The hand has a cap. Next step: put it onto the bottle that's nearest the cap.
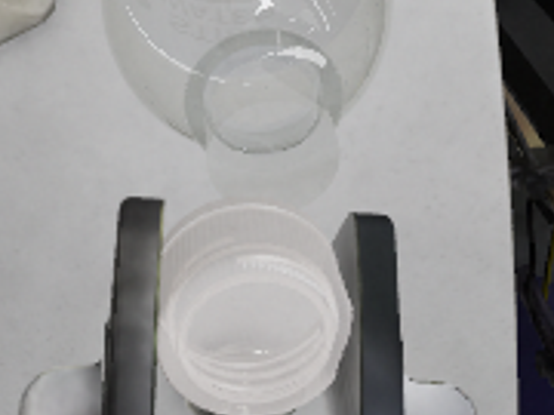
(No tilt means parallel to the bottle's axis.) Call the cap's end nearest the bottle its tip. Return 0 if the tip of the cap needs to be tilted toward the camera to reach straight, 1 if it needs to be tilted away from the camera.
0
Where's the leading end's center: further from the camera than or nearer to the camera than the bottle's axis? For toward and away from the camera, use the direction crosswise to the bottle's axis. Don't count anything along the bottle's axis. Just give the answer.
further
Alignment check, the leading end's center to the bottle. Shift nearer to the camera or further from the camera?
nearer
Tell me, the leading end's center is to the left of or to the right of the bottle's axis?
left
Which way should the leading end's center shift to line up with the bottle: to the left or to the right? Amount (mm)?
right, 7.4 mm
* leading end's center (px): [244, 279]
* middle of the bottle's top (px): [264, 107]
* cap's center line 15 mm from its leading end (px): [253, 328]
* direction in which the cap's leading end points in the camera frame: [-0.09, -0.37, 0.92]
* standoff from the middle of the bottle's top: 34.2 mm
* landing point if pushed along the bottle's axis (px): [234, 167]
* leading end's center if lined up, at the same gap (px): [282, 212]
